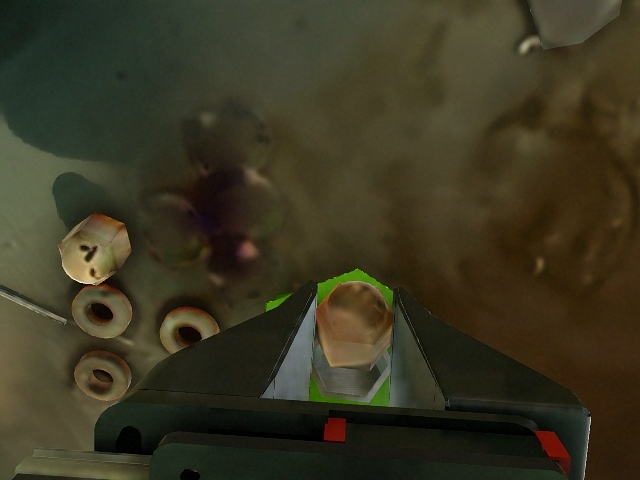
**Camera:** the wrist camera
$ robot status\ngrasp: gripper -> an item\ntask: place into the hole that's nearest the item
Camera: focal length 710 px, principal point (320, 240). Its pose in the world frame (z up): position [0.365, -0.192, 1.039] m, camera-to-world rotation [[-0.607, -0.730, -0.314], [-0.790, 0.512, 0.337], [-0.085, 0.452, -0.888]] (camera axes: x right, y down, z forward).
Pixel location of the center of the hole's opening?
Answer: (348, 360)

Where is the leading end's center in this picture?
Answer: (352, 342)

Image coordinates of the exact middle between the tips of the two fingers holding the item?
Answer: (353, 337)

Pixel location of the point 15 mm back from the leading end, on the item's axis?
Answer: (356, 310)

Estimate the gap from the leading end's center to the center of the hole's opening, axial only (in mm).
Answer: 14 mm

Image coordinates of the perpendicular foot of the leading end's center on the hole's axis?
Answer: (351, 341)

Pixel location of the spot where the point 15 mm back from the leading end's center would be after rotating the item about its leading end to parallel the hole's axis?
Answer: (356, 317)

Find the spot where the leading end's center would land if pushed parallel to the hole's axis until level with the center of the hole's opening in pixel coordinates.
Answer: (349, 361)

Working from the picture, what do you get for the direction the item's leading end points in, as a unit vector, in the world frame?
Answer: [-0.69, 0.60, -0.41]

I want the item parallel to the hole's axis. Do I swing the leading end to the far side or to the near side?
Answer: far side

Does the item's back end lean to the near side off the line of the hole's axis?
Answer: no

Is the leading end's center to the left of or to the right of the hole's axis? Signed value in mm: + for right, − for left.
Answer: 0

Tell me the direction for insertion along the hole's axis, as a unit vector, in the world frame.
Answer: [-0.63, 0.56, -0.53]
